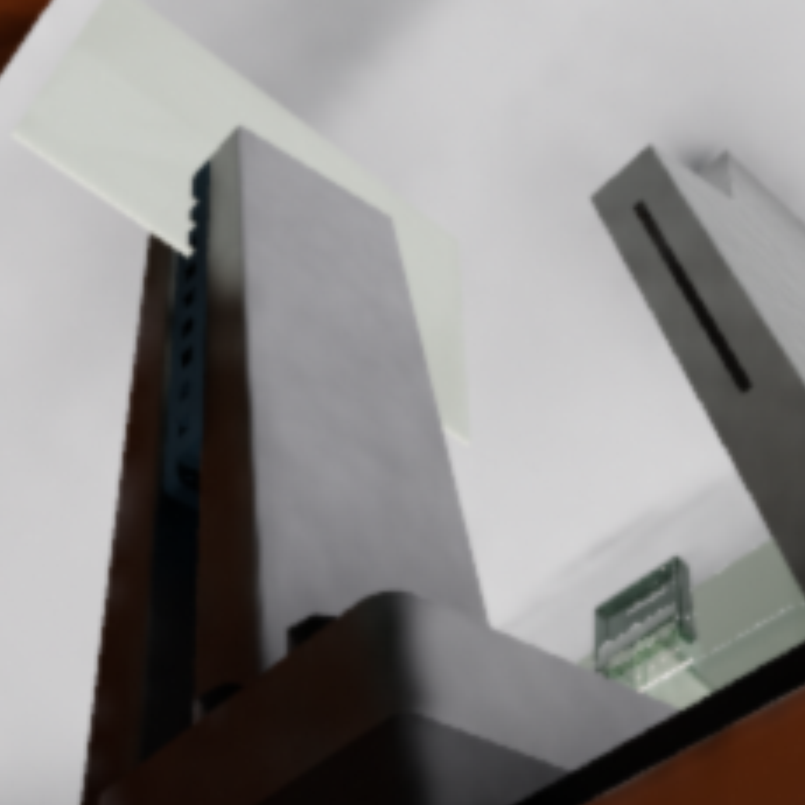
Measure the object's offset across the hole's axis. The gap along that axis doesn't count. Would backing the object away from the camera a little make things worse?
No
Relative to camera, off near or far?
Near
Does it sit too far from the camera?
No.
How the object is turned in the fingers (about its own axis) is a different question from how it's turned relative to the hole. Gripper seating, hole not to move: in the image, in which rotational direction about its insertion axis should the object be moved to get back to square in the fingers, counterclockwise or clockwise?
Counterclockwise
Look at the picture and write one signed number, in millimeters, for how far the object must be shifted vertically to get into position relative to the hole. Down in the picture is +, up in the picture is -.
-21.0 mm
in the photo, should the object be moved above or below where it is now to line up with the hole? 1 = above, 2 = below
1
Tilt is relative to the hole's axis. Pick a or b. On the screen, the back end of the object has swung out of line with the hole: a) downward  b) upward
b
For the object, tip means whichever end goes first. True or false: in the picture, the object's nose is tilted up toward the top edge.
False
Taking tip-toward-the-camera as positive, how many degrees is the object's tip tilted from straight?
13.6 degrees
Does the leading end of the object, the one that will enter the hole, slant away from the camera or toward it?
toward
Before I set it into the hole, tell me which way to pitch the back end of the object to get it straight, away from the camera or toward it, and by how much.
Toward the camera by 13.6°
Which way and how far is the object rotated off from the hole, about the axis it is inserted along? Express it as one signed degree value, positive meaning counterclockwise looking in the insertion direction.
-3.1°
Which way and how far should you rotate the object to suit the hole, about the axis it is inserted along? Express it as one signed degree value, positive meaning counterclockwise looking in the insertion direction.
+3.1°
